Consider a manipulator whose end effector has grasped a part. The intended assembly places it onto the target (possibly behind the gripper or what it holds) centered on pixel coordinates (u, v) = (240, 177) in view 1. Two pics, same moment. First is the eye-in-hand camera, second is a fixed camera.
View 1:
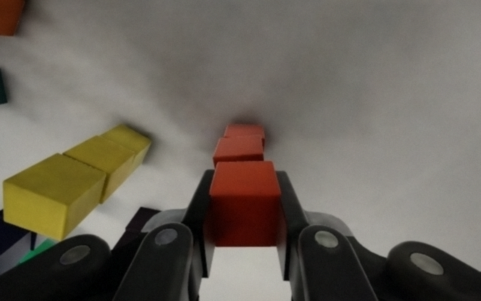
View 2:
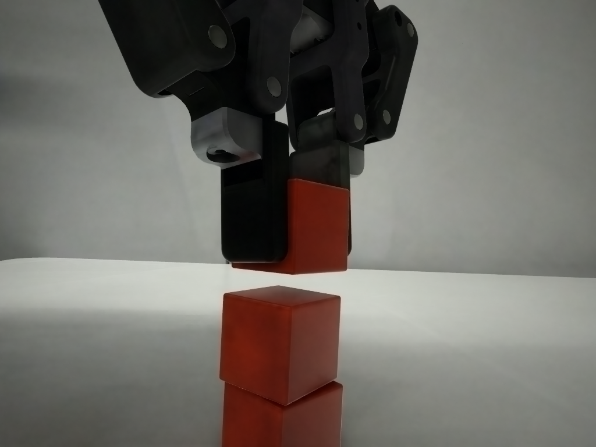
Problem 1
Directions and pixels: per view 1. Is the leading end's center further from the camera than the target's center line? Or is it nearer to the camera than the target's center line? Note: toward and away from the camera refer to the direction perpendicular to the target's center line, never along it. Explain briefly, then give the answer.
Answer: View 1: leading end at (245, 184), target at (240, 177)
View 2: leading end at (289, 269), target at (283, 294)
Let g be the gap along the axis, d the offset away from view 1's camera, and s the offset to the right in view 1
s ≈ 2.9 mm
In view 1 it looks 3.2 mm out along the axis: 0.56 g + 0.83 d - 0.02 s = 3.2
In view 2 it looks 7.4 mm out along the axis: 0.98 g - 0.13 d + 0.12 s = 7.4
Solving: g = 7.1 mm, d = -0.9 mm
So: Nearer

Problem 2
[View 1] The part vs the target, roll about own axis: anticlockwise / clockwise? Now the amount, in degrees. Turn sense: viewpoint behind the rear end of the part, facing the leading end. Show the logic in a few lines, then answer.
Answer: Across its leading end, its midline runs from (219, 184) to (272, 183)
Matched to the target, that would run from (219, 186) to (272, 182)
So it's rolled about 4° clockwise
So: 4° clockwise

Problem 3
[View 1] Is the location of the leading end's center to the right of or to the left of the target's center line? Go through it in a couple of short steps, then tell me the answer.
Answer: Leading end at (245, 184), target at (240, 177)
Gap along the axis ≈ 7.1 mm
Pushed straight on, it lands at (245, 176)
Its miss has a component of 5.5 px to the right
Scale that way ≈ 1.92 px/mm
Offset = 5.5 / 1.92 = 2.9 mm
So: Right

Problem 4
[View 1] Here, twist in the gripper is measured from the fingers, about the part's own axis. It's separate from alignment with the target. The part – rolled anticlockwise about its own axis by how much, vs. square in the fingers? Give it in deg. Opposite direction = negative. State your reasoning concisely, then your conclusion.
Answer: Across its leading end, its midline runs from (219, 184) to (272, 183)
Square in the fingers, that would run from (219, 183) to (271, 184)
So it's rolled about 2° anticlockwise
So: +2

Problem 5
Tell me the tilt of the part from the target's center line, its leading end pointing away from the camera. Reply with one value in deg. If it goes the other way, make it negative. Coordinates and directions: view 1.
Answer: +2

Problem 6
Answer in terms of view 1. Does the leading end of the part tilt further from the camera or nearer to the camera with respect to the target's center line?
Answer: Further
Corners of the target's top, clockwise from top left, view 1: (211, 157), (263, 153), (266, 195), (219, 197)
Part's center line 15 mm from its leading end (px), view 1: (245, 204)
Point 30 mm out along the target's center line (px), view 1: (236, 220)
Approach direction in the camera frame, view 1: [0.05, -0.44, 0.90]
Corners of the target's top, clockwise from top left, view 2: (221, 292), (278, 284), (342, 295), (290, 307)
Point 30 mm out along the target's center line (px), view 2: (288, 194)
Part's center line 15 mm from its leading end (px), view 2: (291, 220)
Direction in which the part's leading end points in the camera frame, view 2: [-0.03, 1.00, -0.04]
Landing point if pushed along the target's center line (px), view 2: (288, 292)

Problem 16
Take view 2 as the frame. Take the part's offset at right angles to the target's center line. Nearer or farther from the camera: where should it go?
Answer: nearer

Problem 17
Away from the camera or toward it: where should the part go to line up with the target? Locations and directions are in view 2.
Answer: Toward it
